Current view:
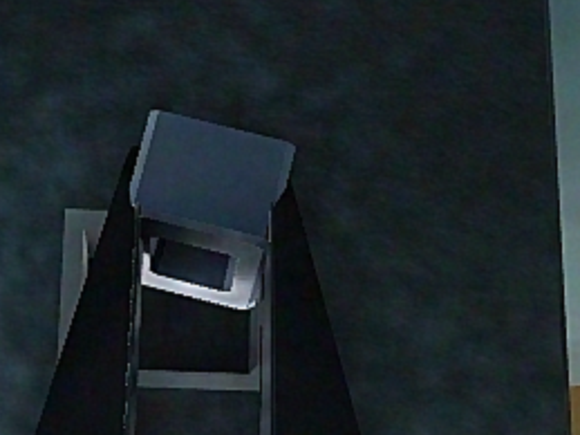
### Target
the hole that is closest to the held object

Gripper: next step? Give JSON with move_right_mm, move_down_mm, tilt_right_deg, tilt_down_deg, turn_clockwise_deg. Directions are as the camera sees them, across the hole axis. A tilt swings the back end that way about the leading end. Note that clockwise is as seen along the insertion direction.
{"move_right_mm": -2.2, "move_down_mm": 1.7, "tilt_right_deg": 0, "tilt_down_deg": 1, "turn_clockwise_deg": -12}

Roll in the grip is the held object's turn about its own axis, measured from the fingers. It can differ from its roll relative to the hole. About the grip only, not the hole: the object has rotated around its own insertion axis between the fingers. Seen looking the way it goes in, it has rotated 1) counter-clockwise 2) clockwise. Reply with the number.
2

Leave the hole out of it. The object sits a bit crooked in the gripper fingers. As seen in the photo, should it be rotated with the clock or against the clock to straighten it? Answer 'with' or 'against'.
against
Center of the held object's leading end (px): (199, 251)
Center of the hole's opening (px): (169, 298)
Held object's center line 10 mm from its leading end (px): (204, 216)
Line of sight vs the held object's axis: 15°
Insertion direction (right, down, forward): [0.01, 0.34, 0.94]

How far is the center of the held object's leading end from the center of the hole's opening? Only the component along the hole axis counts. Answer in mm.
Unclear when looking along the axis: probably 2 to 17 mm. A side view would settle it.
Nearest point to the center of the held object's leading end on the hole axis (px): (171, 273)
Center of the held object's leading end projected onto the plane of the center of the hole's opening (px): (195, 278)
